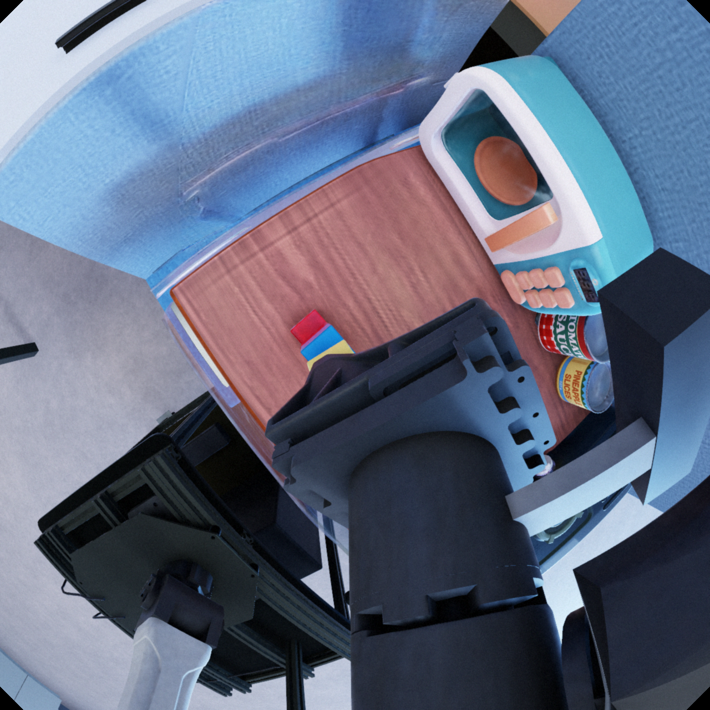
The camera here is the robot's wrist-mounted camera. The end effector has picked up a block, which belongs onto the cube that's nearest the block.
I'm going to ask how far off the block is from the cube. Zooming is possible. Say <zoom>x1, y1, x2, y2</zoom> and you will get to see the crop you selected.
<zoom>260, 290, 400, 430</zoom>
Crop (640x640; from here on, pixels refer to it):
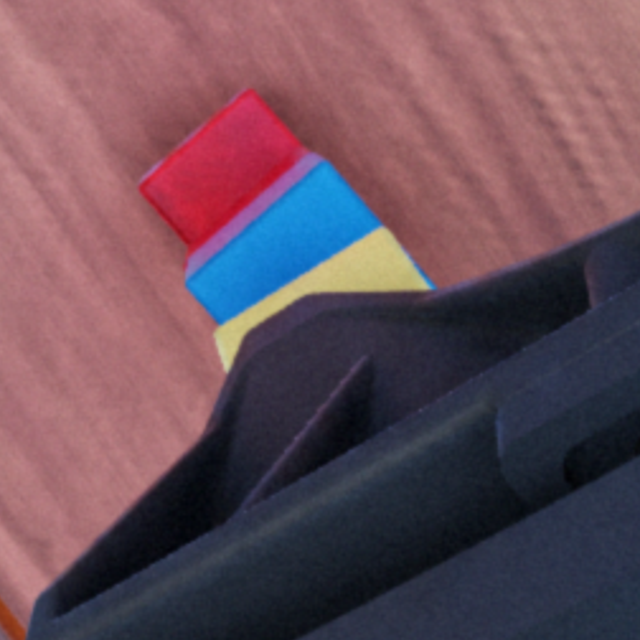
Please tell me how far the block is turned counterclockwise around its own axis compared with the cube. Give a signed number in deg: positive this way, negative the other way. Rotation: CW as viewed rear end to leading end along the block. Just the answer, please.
-8.1
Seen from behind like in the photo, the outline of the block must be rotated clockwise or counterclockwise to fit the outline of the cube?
counterclockwise
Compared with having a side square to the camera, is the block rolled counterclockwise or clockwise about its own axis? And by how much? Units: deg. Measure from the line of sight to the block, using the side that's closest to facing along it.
5.2 degrees counterclockwise
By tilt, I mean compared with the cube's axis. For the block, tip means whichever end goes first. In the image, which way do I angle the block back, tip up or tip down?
Tip down
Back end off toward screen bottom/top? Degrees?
Toward screen bottom, 14.2°
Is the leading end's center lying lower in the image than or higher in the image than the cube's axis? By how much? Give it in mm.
7.8 mm lower
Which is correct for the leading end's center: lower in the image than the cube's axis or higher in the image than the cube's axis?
Lower
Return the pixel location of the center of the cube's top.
(316, 292)
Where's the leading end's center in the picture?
(349, 355)
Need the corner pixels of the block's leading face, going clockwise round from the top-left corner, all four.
(210, 330), (382, 220), (481, 379), (319, 482)
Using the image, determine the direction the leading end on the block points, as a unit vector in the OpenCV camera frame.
[-0.27, -0.38, 0.89]
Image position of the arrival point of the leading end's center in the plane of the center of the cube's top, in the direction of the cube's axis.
(343, 343)
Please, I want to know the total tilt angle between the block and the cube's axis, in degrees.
16.0
